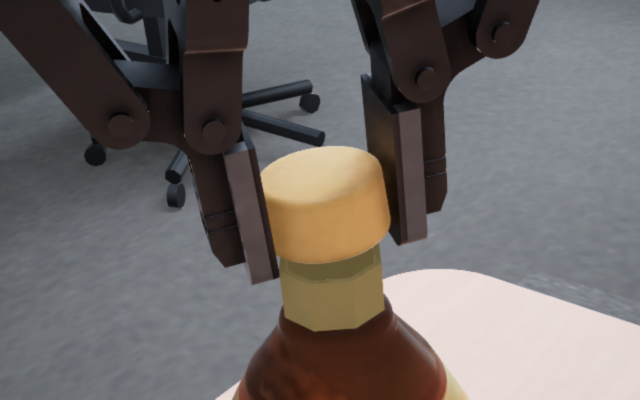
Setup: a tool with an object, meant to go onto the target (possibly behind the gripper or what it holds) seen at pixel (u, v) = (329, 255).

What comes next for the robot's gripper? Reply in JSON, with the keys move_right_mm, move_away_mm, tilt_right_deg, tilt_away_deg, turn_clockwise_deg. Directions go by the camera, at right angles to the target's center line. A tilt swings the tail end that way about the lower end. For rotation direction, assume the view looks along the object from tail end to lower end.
{"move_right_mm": -0.2, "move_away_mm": -7.8, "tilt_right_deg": 4, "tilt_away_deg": 1, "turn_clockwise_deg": 0}
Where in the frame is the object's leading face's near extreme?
[331, 264]
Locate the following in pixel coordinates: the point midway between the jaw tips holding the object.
[326, 221]
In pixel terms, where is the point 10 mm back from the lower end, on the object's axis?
[321, 195]
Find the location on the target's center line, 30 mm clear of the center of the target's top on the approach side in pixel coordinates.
[318, 140]
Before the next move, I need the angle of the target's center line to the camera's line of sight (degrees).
60
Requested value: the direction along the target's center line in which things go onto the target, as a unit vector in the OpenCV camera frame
[0.09, 0.89, 0.45]
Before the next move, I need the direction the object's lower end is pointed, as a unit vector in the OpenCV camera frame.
[0.15, 0.87, 0.46]
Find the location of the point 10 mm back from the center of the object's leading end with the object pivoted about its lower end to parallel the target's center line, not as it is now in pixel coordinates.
[324, 195]
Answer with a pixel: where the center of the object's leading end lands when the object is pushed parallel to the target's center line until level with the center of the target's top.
[328, 239]
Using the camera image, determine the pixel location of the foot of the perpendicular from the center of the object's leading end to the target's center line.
[328, 247]
